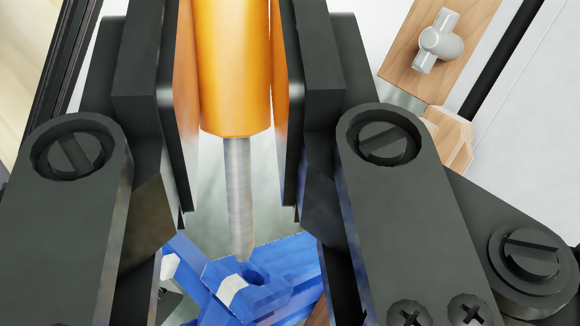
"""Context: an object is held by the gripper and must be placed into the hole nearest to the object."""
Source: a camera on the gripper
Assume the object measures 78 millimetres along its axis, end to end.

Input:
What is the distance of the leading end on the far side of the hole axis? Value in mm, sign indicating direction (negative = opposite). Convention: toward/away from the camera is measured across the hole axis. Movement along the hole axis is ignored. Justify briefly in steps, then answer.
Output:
Leading end at (242, 259), hole at (254, 274)
Gap along the axis ≈ 8.2 mm
Pushed straight in, it lands at (230, 284)
Its miss has a component of 19.6 px toward the camera
Scale that way ≈ 2.25 px/mm
Offset = 19.6 / 2.25 = 8.7 mm
Final answer: -8.7
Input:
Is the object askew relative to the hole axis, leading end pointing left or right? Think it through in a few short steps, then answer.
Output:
Leading end at (242, 259)
50 mm back along its center line: (232, 59)
If it were straight, that would be at (329, 78)
The difference has a component of 93.1 px left
At about 4.76 px/mm, that's 93.1 / 4.76 = 19.6 mm
Its rear end leans asin(19.6 / 50) = 23° that way, so its leading end points right
Final answer: right
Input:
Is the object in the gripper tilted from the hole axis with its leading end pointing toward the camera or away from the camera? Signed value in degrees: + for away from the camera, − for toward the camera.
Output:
+7
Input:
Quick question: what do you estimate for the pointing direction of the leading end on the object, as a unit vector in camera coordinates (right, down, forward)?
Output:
[0.00, 0.91, 0.42]
